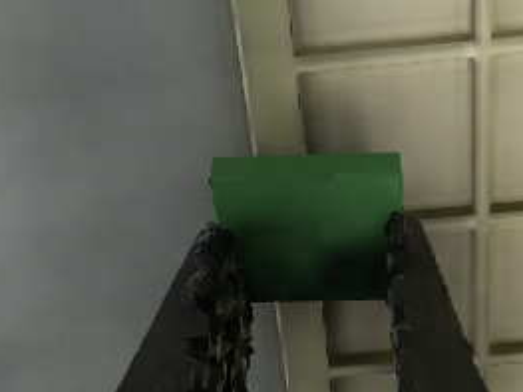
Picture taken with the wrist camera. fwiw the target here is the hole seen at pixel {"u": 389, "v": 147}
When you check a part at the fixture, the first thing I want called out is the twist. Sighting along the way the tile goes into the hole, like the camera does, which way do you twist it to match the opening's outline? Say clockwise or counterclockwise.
counterclockwise
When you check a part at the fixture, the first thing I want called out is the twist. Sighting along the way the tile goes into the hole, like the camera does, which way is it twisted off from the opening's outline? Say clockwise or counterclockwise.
clockwise
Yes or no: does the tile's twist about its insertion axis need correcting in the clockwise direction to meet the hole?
No
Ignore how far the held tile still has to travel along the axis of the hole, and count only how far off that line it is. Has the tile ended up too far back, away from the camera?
Yes
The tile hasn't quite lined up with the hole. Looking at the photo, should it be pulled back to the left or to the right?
It should be pulled back to the right.
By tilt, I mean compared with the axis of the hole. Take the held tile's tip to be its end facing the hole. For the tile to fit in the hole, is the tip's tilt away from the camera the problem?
No
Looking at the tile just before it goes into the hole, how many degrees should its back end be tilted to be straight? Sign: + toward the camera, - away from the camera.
+16°
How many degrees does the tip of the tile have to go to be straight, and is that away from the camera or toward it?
16°, away from the camera
